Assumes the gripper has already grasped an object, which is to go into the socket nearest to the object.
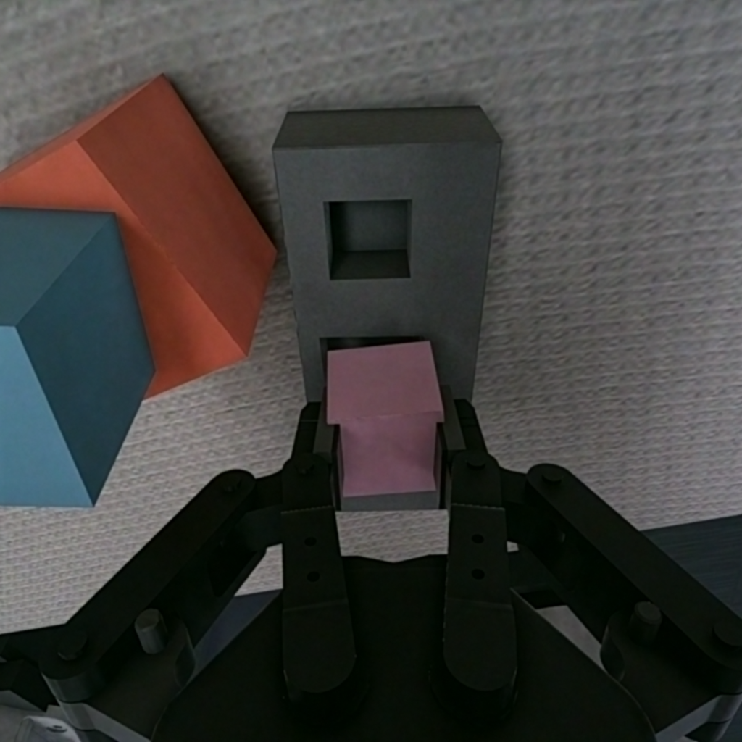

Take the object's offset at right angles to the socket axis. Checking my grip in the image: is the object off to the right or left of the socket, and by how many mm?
Right, 4 mm
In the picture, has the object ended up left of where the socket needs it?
No
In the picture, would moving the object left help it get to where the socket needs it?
Yes
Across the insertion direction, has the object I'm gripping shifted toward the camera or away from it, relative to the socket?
It has shifted toward the camera.
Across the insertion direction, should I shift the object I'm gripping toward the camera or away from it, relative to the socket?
I should shift it away from the camera.
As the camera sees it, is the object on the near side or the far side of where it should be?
the near side
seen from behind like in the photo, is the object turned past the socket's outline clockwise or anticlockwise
anticlockwise
